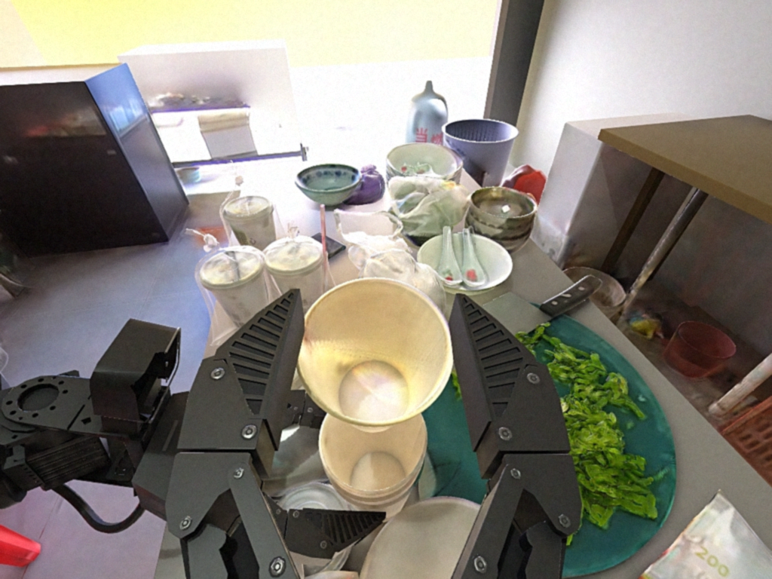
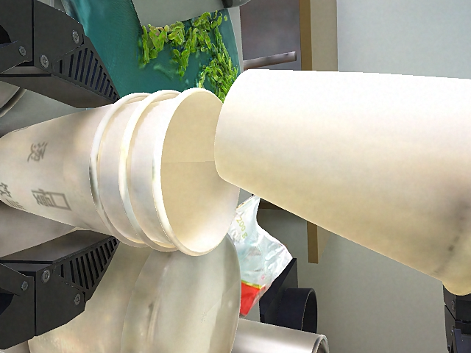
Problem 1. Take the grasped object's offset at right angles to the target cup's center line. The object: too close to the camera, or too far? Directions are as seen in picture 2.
Too far
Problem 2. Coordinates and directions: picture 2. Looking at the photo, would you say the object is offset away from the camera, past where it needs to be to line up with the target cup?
Yes
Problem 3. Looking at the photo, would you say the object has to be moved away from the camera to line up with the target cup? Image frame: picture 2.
No
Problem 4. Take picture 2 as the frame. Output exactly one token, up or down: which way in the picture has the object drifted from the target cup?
up
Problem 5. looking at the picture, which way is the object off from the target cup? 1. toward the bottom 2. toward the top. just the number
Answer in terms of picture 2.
2
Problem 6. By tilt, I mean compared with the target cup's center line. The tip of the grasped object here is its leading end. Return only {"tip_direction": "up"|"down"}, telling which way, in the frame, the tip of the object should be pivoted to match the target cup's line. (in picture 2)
{"tip_direction": "down"}
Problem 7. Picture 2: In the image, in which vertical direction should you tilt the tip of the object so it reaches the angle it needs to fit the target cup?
Down
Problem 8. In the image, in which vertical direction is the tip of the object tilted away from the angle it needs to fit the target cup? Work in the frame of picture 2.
Up
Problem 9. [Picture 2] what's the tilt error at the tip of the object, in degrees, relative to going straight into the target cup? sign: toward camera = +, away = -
+2°
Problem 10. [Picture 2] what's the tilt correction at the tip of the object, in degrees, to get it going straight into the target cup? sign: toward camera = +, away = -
-2°
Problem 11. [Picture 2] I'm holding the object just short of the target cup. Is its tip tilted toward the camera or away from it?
Toward the camera.
